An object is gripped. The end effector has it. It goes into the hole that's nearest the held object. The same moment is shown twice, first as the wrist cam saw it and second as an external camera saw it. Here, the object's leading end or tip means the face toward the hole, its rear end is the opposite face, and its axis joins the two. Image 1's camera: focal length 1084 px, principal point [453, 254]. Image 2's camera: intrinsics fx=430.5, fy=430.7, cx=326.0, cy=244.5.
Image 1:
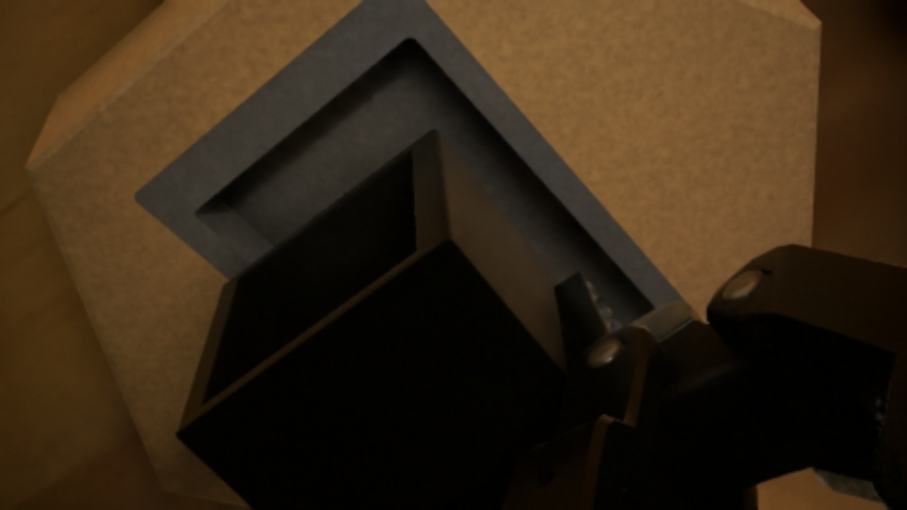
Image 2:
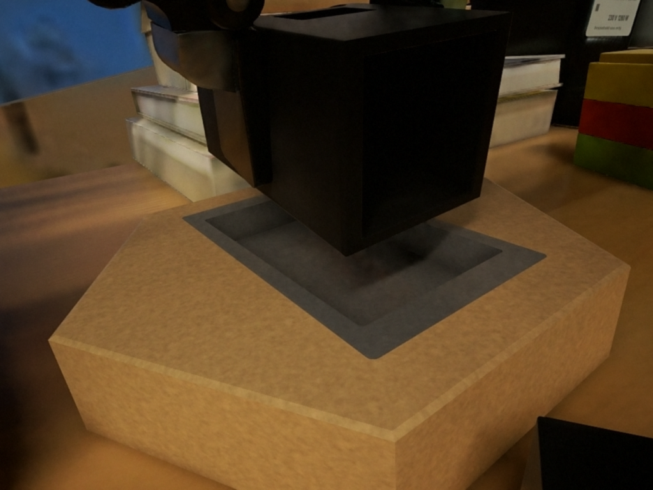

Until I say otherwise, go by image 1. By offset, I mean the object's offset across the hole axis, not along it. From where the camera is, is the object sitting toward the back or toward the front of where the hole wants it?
back
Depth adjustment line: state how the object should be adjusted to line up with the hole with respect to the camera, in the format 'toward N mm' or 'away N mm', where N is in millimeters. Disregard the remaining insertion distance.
toward 8.2 mm
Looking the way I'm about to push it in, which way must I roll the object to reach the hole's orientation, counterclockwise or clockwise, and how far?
Counterclockwise, 2.7°.
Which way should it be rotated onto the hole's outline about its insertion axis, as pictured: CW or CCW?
CCW
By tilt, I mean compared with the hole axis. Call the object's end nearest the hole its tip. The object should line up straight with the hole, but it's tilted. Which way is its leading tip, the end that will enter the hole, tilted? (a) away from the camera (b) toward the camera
a
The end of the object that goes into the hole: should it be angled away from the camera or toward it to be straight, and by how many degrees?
Toward the camera, 8.7°
